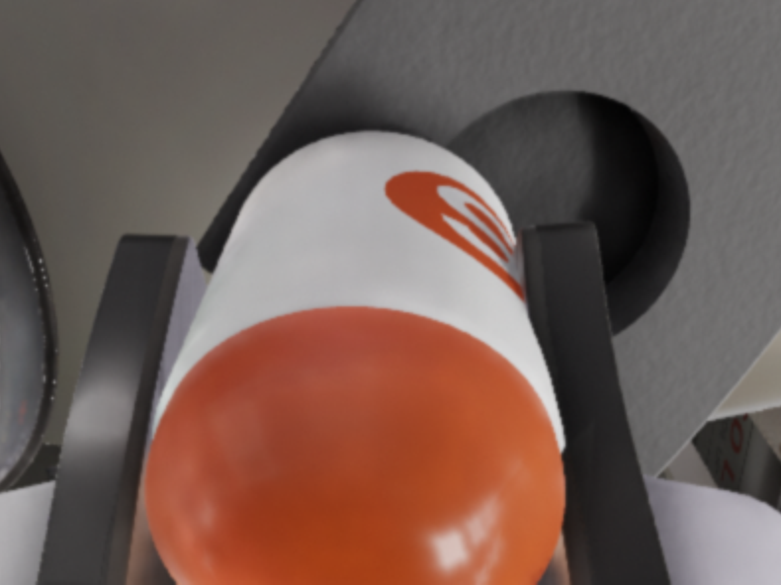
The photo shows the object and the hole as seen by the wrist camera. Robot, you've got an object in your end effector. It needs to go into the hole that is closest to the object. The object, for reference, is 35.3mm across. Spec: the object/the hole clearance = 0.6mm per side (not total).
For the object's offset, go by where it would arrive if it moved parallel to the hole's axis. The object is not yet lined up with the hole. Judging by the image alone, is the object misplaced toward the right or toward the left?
Toward the left

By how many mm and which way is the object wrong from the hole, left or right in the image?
23.1 mm left

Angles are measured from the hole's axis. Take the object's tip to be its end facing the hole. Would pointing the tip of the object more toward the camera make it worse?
No

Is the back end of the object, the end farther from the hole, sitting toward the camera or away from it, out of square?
Toward the camera

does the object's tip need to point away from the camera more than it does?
no
